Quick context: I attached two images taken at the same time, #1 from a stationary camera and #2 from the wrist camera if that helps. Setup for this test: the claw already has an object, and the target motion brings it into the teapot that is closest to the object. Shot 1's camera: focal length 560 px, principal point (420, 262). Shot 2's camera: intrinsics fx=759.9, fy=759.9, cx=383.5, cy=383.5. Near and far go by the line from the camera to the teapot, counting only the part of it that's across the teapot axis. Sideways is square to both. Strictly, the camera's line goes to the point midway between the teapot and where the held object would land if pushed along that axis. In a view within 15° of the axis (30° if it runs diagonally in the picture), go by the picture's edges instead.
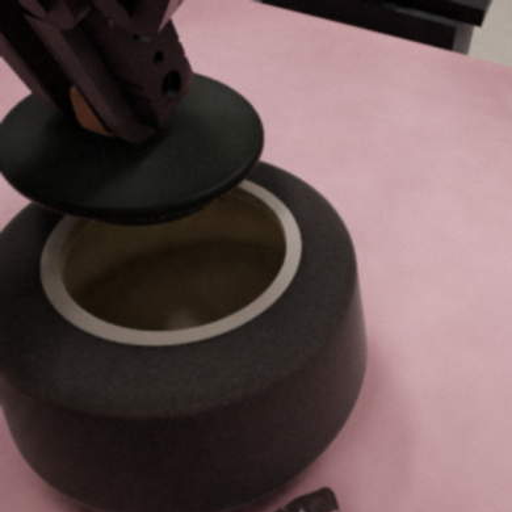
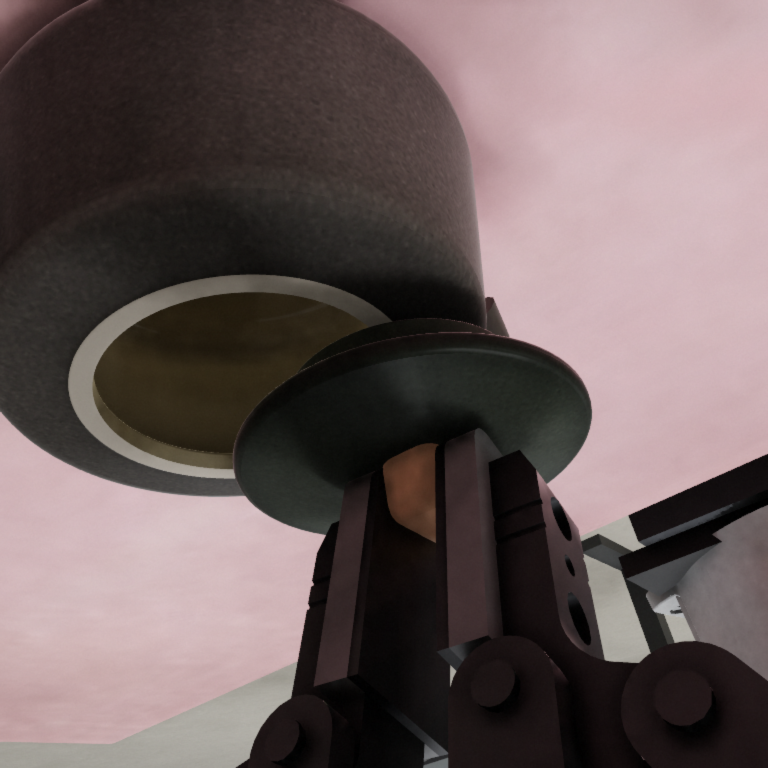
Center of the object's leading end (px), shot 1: (147, 170)
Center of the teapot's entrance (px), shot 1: (178, 244)
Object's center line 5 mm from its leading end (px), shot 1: (144, 155)
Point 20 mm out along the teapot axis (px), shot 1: (164, 180)
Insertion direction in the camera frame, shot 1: [-0.16, 0.67, 0.72]
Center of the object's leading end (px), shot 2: (403, 395)
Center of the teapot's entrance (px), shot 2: (249, 394)
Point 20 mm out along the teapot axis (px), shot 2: (256, 497)
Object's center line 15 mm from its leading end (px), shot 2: (417, 468)
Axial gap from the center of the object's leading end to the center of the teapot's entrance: 2.4 mm
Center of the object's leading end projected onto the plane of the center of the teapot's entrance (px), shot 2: (401, 385)
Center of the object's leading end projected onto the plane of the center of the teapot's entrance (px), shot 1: (149, 178)
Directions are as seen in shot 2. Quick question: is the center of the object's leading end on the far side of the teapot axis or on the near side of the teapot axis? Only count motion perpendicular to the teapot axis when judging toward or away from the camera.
Far side
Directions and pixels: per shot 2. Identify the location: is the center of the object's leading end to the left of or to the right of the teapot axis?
Right
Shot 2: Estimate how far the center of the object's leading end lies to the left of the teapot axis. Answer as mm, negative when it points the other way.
-26.7
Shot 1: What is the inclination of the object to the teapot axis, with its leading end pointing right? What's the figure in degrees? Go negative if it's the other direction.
0
